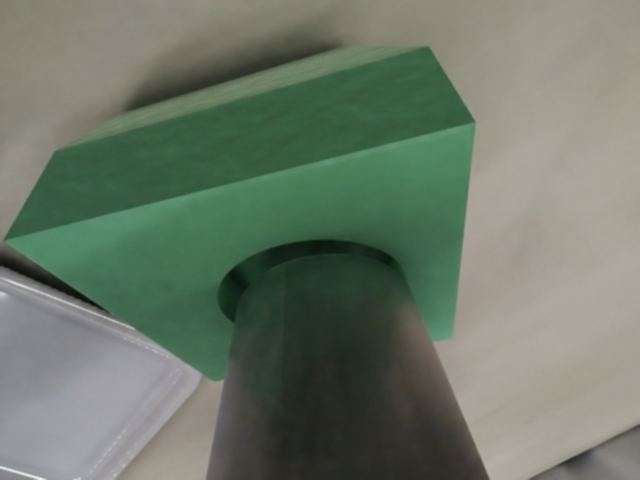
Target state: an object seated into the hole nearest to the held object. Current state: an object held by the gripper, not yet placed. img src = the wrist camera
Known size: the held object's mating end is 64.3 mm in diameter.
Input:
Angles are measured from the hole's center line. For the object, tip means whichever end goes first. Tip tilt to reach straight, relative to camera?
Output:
4° toward the camera.

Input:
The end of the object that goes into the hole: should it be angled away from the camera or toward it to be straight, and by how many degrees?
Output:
Toward the camera, 4°

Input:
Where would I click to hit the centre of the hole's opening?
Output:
x=313, y=299

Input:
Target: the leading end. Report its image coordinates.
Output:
x=324, y=305

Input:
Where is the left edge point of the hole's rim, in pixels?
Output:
x=220, y=308

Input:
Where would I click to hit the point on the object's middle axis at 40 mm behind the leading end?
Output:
x=337, y=423

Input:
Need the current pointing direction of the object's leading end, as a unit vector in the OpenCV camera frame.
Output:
[-0.08, -0.73, 0.68]

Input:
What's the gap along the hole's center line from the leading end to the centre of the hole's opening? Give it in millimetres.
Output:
3 mm

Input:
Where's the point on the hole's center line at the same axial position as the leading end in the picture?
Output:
x=314, y=306

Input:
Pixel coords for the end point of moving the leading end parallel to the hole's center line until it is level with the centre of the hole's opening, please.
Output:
x=323, y=298
